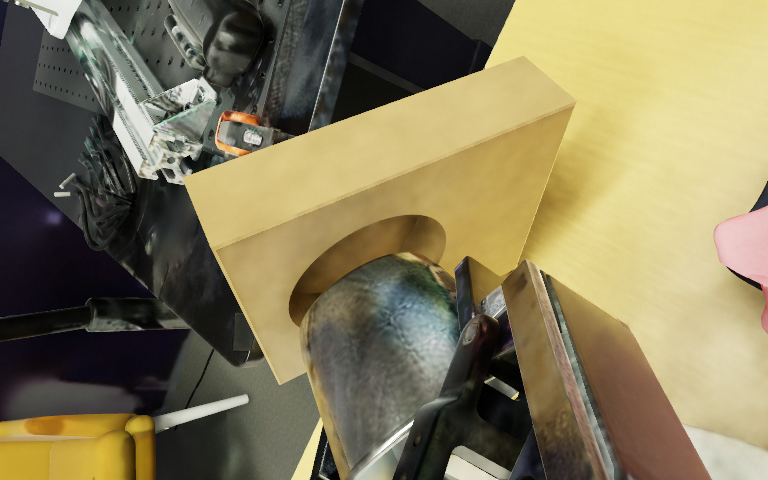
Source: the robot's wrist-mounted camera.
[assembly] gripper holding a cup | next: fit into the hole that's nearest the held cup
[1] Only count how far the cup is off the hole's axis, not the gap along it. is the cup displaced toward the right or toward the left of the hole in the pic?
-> toward the left
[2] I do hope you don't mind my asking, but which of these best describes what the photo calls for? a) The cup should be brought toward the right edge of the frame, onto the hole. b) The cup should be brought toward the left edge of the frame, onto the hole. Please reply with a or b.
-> a
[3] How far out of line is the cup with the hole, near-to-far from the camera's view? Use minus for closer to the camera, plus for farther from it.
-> +1.5 mm
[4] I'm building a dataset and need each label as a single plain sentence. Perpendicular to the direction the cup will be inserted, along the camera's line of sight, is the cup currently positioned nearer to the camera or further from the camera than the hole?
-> It is positioned further from the camera.
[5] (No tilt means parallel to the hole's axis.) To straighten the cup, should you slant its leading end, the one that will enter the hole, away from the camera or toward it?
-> away
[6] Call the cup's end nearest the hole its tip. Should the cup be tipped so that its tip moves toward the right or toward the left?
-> Its tip should move toward the right.
